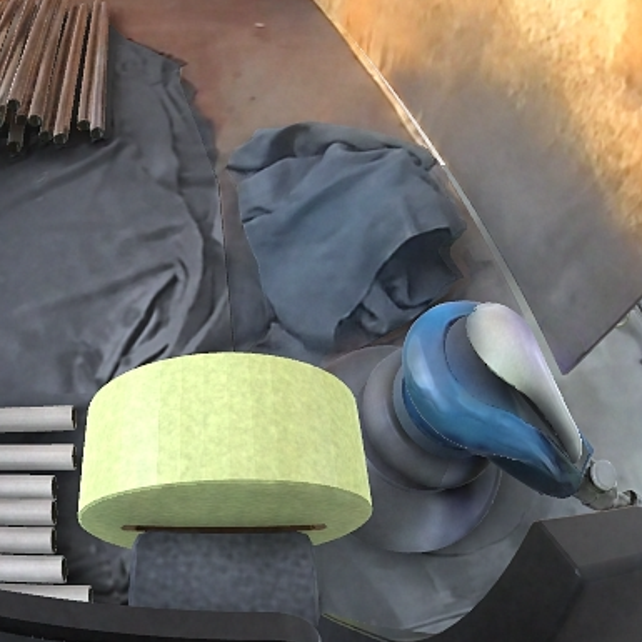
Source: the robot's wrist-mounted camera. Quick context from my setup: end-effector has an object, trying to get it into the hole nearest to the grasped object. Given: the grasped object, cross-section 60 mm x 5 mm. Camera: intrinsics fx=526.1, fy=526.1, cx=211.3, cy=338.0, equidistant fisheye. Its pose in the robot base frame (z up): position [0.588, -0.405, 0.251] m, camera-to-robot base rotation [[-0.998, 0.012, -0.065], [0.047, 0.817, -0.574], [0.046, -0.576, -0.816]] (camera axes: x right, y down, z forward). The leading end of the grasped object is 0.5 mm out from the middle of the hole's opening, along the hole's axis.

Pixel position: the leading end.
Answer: [223, 531]
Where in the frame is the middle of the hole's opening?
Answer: [225, 529]
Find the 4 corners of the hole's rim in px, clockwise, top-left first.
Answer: [132, 525], [318, 524], [313, 530], [133, 530]
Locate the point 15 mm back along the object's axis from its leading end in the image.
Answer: [224, 573]
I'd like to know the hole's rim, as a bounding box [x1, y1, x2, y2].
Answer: [132, 524, 318, 530]
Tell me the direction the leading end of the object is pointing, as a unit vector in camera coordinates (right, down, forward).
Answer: [0.00, -0.74, 0.67]
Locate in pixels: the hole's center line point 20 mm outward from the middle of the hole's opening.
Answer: [227, 588]
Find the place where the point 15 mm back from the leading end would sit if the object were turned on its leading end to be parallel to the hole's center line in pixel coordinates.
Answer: [224, 574]
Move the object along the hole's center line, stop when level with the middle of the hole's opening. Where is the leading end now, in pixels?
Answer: [223, 529]
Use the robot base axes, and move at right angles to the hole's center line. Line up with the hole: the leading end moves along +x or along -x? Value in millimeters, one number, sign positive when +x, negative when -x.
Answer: -0.7
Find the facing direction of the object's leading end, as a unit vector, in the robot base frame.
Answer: [-0.05, -0.99, -0.12]
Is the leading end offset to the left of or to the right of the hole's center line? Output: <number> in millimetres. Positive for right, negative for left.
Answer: -0.7
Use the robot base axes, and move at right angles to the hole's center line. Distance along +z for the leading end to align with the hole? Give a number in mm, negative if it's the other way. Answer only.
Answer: 0.1
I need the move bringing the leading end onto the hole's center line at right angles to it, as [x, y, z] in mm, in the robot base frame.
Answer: [-0.7, 0.0, 0.1]
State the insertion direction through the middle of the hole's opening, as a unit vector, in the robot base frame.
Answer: [-0.03, -1.00, 0.00]
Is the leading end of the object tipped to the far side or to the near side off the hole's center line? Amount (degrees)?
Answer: far side, 7 deg
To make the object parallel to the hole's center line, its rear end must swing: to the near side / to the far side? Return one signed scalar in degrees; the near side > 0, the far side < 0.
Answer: -7
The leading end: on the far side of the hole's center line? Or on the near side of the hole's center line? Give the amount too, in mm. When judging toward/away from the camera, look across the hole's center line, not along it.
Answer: Can't tell exactly from this view: probably between 4.0 mm to the near side and 6.0 mm to the far side. A closer look or another angle would help.
